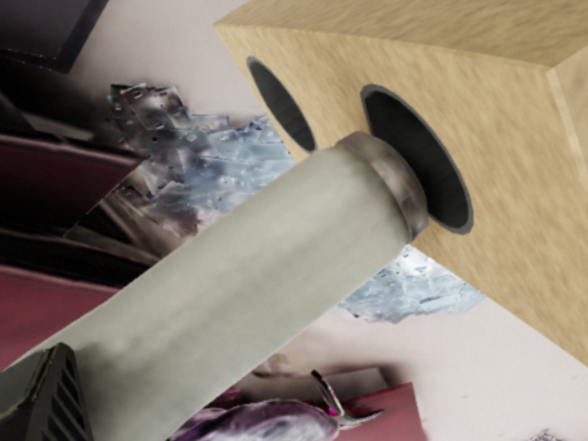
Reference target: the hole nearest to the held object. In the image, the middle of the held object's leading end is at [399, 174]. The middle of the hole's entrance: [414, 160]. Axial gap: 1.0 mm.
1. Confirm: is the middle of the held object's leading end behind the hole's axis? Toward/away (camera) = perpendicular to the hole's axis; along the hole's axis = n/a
yes
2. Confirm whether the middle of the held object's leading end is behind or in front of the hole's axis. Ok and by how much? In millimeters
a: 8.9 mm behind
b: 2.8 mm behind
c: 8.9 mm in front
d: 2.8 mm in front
a
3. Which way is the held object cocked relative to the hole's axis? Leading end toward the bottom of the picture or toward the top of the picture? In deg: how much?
up, 0.9 degrees
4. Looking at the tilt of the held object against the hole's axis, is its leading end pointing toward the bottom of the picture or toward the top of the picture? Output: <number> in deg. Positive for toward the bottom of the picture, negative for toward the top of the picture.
-0.9
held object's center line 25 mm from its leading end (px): [294, 250]
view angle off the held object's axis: 72.7 degrees
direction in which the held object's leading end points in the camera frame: [0.80, -0.60, -0.01]
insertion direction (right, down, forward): [0.81, -0.58, -0.01]
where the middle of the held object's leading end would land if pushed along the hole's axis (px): [403, 171]
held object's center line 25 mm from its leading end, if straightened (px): [293, 248]
